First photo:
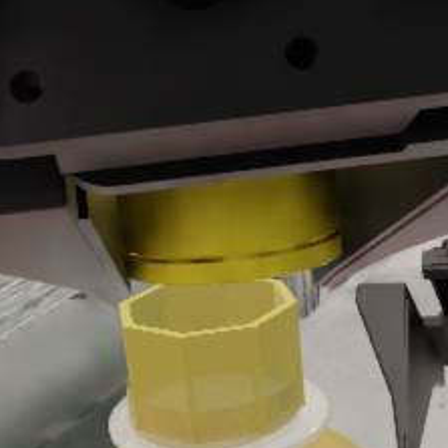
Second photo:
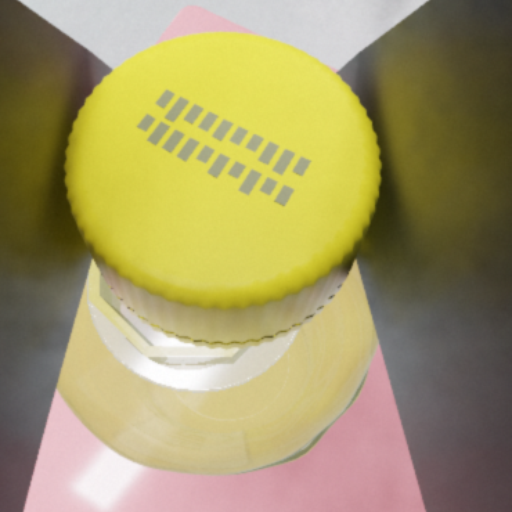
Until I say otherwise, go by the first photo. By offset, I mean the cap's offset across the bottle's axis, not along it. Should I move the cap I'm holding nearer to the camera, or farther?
I should move it nearer.
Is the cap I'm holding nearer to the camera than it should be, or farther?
It's farther than it should be.
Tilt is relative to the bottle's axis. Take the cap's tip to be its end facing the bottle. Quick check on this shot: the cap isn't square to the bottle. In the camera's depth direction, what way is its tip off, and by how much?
Toward the camera, 6°
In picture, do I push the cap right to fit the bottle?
No
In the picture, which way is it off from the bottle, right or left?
right
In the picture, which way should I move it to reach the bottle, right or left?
left
